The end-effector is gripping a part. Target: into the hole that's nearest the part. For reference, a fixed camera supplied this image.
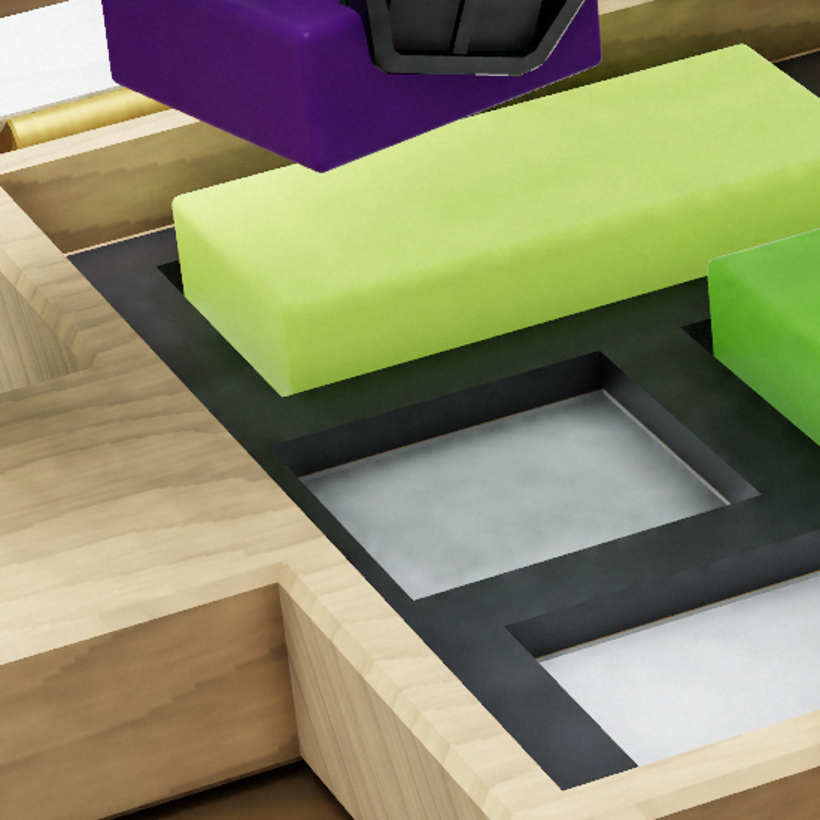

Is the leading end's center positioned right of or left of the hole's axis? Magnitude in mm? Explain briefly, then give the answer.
Leading end at (355, 75), hole at (510, 470)
Gap along the axis ≈ 34.4 mm
Pushed straight in, it lands at (402, 472)
Its miss has a component of 108.0 px left
Scale that way ≈ 12.62 px/mm
Offset = 108.0 / 12.62 = 8.6 mm
Final answer: 8.6 mm left
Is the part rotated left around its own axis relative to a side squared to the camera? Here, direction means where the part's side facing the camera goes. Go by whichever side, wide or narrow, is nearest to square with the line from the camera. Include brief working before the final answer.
Across its leading end, its midline runs from (211, 130) to (495, 22)
Square to the camera, that would run from (177, 94) to (533, 56)
So it's rolled about 35° right
Final answer: No
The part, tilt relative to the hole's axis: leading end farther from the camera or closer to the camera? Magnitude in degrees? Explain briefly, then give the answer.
If it were straight, the part would be seen about 67° from end-on
It's seen about 68° from end-on
Its upper end leans 68 - 67 = 1° farther from the camera, so its leading end points closer to the camera
Final answer: 1° closer
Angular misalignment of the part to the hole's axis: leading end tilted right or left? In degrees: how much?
1° left
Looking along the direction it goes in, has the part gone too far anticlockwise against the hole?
Yes
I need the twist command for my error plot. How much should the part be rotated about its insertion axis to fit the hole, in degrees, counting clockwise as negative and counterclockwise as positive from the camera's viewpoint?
-15°
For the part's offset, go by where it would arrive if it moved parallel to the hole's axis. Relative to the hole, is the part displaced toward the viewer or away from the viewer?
Away from the viewer
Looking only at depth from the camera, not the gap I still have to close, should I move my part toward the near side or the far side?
Toward the near side.
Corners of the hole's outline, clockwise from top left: (266, 446), (599, 349), (764, 495), (412, 601)
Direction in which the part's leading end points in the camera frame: [0.09, 0.88, 0.46]
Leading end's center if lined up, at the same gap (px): (468, 71)
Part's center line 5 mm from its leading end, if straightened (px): (348, 14)
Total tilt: 1°
